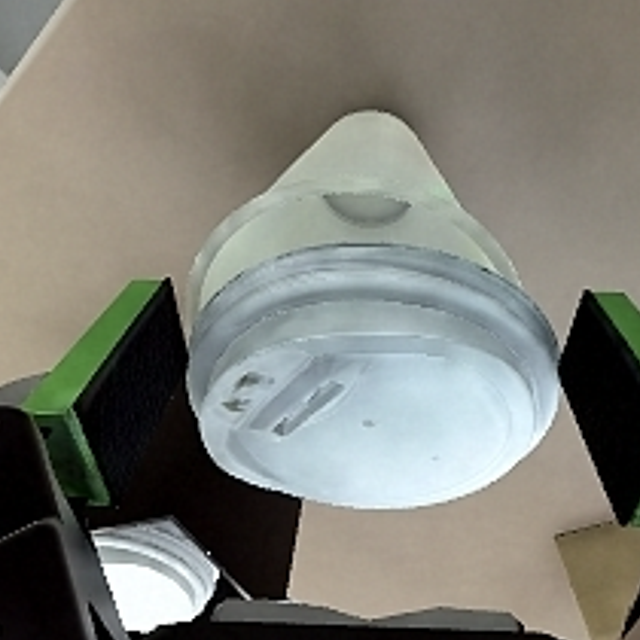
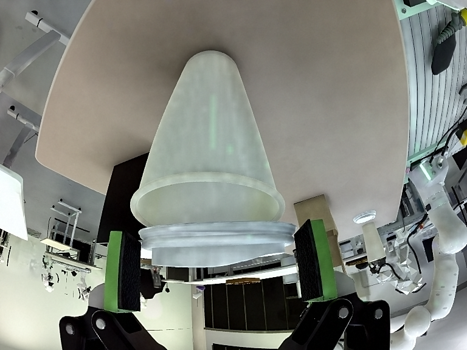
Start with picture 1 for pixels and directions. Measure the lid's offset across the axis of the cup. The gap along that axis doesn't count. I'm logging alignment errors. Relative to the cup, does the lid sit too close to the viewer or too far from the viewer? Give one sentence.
It sits too far from the viewer.
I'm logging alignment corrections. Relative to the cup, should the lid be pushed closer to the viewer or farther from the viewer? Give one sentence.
It should be pushed closer to the viewer.
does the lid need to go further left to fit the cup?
yes
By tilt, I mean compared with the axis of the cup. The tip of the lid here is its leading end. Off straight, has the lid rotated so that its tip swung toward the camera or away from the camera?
Toward the camera
